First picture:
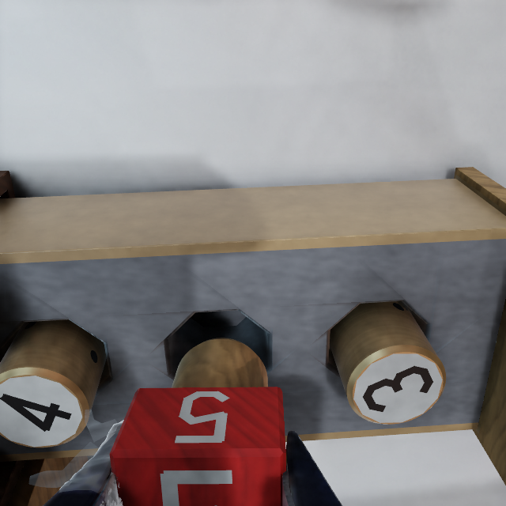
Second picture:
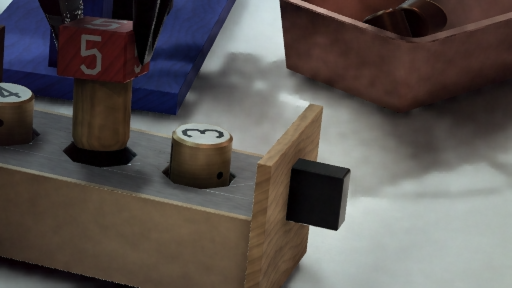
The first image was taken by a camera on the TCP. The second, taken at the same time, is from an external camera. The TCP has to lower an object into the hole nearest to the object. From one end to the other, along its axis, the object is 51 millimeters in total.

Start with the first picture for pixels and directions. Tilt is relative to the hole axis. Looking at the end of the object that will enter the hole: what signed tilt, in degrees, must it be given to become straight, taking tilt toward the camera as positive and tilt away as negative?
8°
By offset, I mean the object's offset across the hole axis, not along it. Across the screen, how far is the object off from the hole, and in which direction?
0.9 mm to the right
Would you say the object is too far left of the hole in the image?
No
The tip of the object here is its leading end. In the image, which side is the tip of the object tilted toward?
Right
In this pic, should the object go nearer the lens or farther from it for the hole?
Nearer
